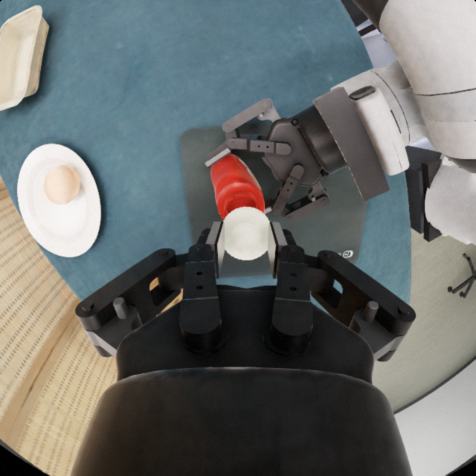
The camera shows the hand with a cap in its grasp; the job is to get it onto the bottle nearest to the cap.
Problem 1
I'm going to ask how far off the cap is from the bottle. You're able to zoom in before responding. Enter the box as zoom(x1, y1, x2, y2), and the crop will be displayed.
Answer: zoom(190, 180, 300, 290)
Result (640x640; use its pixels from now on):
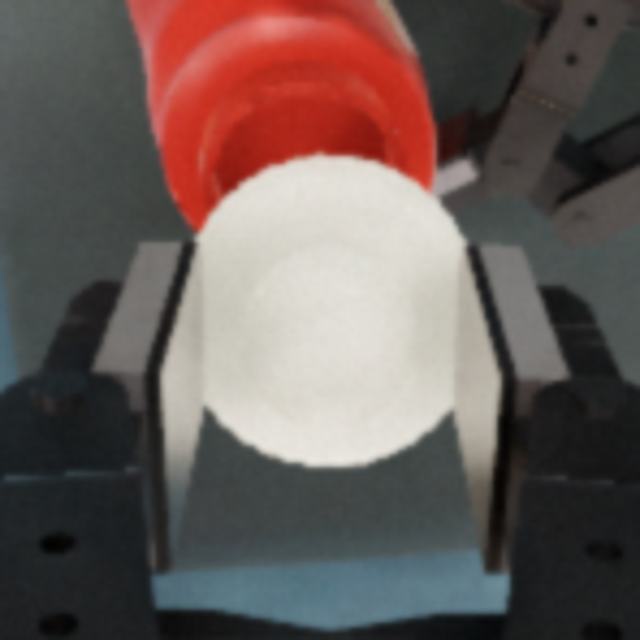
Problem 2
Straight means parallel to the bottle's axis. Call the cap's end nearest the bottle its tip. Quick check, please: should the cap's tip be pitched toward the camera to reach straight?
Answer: Yes
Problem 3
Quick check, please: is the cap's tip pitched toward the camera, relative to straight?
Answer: No
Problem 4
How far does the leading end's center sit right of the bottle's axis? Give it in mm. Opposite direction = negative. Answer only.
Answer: +0.2
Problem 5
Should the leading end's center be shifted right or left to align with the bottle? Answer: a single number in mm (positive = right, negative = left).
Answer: -0.2
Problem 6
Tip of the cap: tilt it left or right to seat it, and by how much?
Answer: Left by 2°
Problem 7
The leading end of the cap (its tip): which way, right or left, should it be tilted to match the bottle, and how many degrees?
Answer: Left, 2°
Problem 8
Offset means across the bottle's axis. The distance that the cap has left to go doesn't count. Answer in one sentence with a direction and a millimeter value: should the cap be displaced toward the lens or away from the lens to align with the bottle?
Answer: It should be displaced 9.4 mm toward the lens.
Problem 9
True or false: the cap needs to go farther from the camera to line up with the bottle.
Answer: False
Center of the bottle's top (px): [305, 181]
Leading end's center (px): [329, 301]
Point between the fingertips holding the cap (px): [330, 340]
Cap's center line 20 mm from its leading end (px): [329, 334]
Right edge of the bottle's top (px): [408, 161]
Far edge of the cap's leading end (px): [354, 441]
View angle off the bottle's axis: 19 degrees
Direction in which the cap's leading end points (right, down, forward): [0.04, -0.22, 0.98]
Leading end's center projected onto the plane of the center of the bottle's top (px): [318, 240]
